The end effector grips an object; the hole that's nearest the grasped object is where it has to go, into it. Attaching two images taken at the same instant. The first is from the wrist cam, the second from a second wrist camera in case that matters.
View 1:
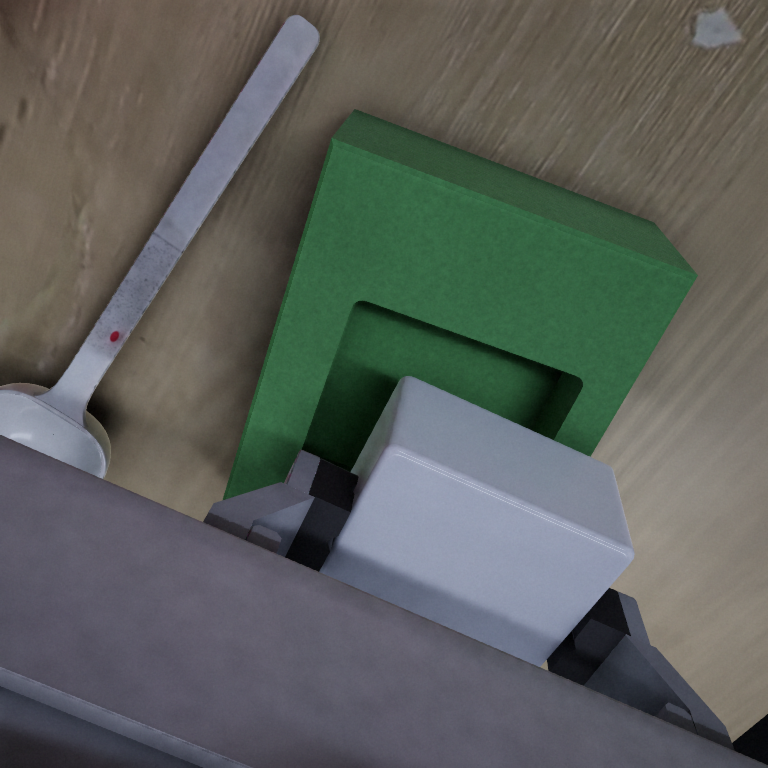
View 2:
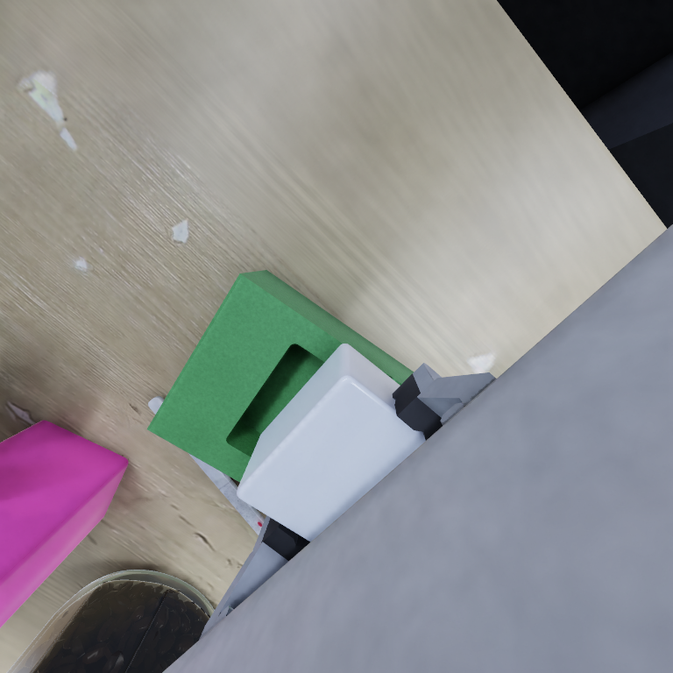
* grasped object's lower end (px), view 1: [458, 503]
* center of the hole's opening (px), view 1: [428, 436]
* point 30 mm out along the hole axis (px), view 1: [424, 512]
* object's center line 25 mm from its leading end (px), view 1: [454, 575]
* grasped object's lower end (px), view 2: [351, 430]
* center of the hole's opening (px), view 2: [312, 428]
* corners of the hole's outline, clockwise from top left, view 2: [293, 341], [404, 415], [329, 503], [223, 441]
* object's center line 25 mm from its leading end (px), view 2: [355, 477]
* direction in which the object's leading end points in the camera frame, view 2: [0.01, -0.30, 0.95]
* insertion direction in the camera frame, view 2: [0.02, -0.26, 0.97]
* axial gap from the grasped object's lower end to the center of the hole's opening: 0.0062 m
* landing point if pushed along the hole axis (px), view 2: [351, 422]
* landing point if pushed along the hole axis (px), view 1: [458, 488]
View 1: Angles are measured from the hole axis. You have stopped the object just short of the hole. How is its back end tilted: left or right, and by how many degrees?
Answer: Left, 2°
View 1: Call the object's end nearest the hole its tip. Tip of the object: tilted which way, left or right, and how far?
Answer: 2° to the right
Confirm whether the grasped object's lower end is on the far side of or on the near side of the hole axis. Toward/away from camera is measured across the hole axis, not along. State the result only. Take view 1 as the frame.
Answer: far side
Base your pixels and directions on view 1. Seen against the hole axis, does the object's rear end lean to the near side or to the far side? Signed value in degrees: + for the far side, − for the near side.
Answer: 1
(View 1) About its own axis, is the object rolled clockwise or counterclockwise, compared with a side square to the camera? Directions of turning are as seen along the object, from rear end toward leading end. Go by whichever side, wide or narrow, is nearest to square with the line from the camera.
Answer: clockwise
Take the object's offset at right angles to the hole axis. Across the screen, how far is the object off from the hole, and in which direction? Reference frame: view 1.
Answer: 7.7 mm to the right
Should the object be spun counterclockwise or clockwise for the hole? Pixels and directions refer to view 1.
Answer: Counterclockwise
